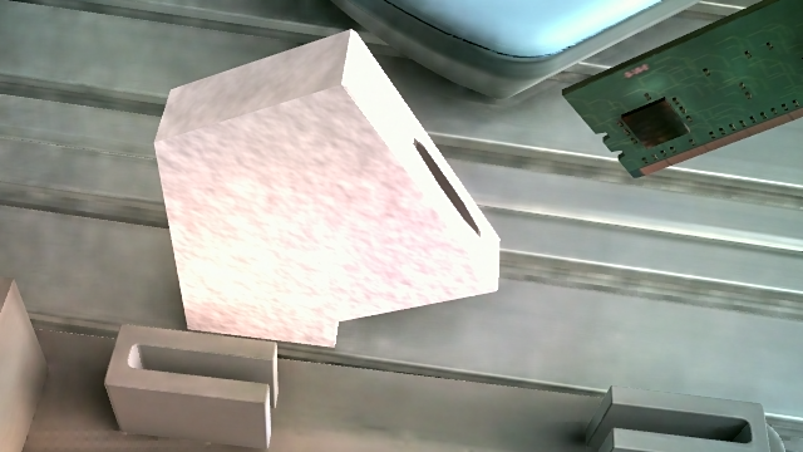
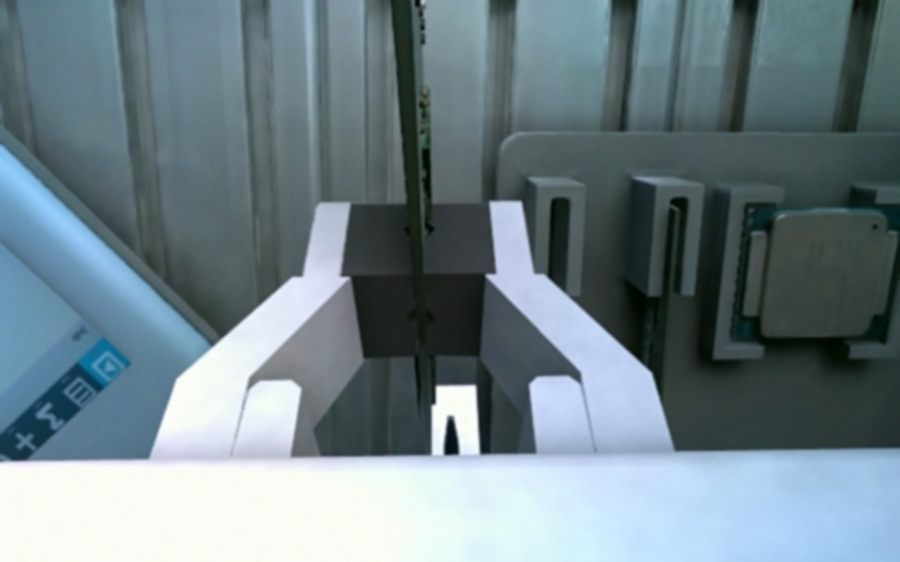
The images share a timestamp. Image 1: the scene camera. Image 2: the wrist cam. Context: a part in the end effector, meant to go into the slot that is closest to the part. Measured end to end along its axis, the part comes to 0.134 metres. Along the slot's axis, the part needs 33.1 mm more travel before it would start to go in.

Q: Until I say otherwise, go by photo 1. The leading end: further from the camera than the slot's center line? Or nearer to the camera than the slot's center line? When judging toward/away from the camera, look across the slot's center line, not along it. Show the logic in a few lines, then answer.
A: Photo 1: leading end at [599, 136], slot at [449, 190]
Photo 2: leading end at [429, 399], slot at [451, 468]
Let g be the gap along the axis, d the offset away from photo 1's camera, and s the offset downward in photo 1
s ≈ -3.4 mm
In photo 1 it looks 32.7 mm out along the axis: 0.93 g + 0.36 d = 32.7
In photo 2 it looks -6.1 mm across the axis (right is positive): -0.71 d + 0.7 s = -6.1
Solving: g = 33.1 mm, d = 5.2 mm
Answer: Further
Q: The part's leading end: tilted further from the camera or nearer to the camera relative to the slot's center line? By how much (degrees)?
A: 8° further
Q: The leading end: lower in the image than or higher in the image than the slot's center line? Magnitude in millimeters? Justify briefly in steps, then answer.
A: Leading end at [599, 136], slot at [449, 190]
Gap along the axis ≈ 33.1 mm
Pushed straight in, it lands at [453, 173]
Its miss has a component of 15.5 px toward the top of the picture
Scale that way ≈ 4.59 px/mm
Offset = 15.5 / 4.59 = 3.4 mm
Answer: 3.4 mm higher
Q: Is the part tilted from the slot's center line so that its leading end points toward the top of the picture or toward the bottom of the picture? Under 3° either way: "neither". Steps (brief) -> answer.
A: Leading end at [599, 136]
30 mm back along its center line: [741, 79]
If it were straight, that would be at [750, 98]
The difference has a component of 20.6 px toward the top of the picture
At about 5.22 px/mm, that's 20.6 / 5.22 = 3.9 mm
Its back end leans asin(3.9 / 30) = 7° that way, so its leading end points toward the bottom of the picture
Answer: Down
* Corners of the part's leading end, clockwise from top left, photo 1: [561, 89], [634, 174], [634, 179], [561, 94]
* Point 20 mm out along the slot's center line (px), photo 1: [536, 169]
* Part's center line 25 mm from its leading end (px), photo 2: [427, 354]
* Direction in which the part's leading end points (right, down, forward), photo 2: [-0.01, 0.54, 0.84]
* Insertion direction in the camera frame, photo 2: [-0.01, 0.69, 0.72]
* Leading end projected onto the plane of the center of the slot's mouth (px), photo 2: [430, 463]
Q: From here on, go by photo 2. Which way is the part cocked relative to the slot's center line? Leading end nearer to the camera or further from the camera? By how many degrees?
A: 11° further
